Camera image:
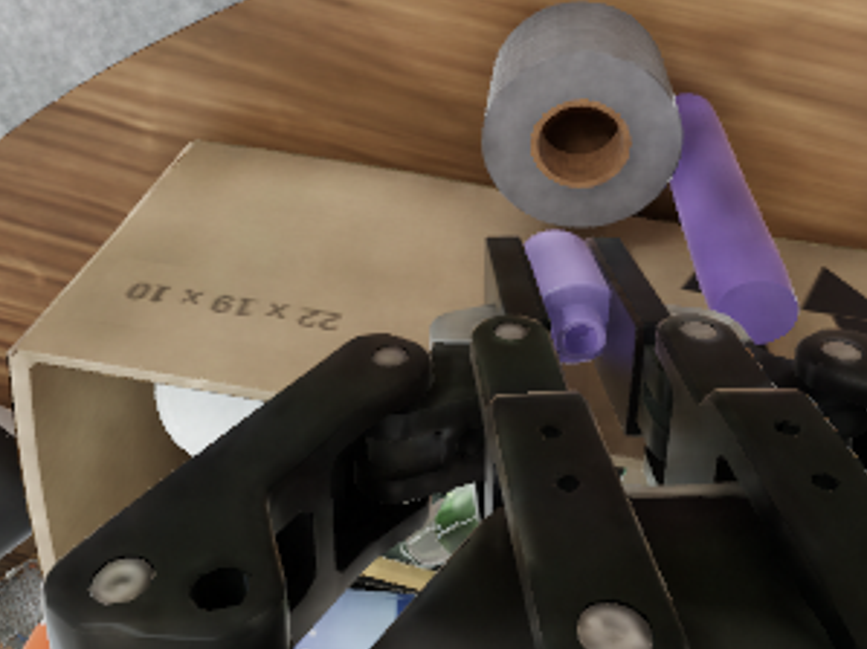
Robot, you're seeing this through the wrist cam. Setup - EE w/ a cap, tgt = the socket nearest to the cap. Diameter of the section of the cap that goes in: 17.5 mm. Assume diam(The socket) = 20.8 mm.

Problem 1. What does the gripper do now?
Swing the cap's back end 10 degrees to the left, pivoting on its leading end. Move the cap 7 mm to the right and 4 mm toward the viewer. Then guide it straight in.
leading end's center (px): [552, 262]
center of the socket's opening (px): [580, 144]
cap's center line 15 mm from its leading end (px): [566, 305]
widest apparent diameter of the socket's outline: 87 px
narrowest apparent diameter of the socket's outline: 75 px
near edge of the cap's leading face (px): [551, 228]
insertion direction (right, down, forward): [0.16, -0.47, 0.87]
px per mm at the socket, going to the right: 4.2
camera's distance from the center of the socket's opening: 20.9 cm
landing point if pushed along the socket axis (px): [553, 160]
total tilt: 11 degrees
